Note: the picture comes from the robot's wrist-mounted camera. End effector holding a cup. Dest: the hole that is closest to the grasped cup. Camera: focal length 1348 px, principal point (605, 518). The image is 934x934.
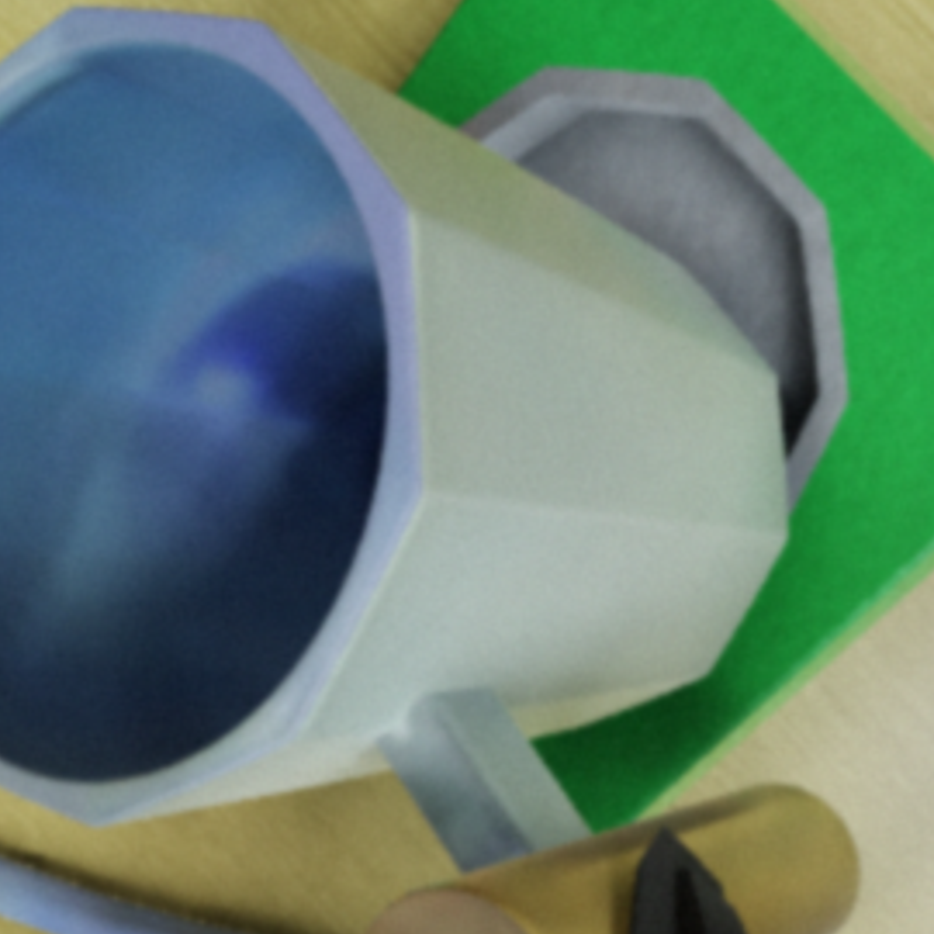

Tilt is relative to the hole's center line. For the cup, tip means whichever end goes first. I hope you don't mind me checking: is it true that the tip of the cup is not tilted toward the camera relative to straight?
Yes

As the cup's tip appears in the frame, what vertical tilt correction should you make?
Tip tilted up

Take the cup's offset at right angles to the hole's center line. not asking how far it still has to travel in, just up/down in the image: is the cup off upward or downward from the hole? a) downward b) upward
a

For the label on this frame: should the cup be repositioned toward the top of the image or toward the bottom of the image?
Top
